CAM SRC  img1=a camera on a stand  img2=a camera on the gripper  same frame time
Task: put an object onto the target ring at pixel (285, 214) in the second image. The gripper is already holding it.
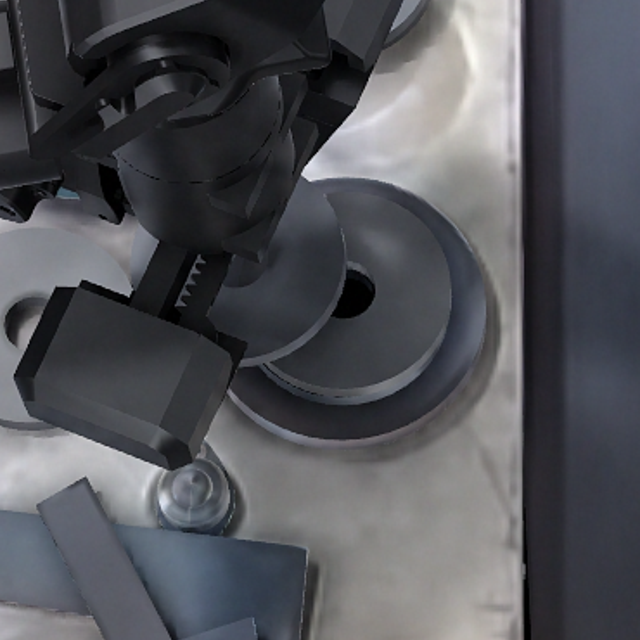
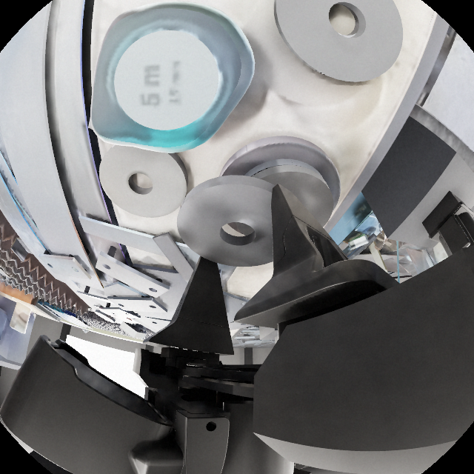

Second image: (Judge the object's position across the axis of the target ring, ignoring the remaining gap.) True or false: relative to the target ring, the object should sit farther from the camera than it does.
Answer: True
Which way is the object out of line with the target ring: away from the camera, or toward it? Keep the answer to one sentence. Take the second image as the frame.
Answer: It is out of line toward the camera.
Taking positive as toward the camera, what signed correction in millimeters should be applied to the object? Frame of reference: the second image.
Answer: -14.5 mm
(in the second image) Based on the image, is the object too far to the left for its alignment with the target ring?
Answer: Yes
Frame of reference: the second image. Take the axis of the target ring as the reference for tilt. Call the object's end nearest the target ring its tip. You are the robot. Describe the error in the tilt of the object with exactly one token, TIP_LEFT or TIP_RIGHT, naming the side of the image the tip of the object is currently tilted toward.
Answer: TIP_RIGHT
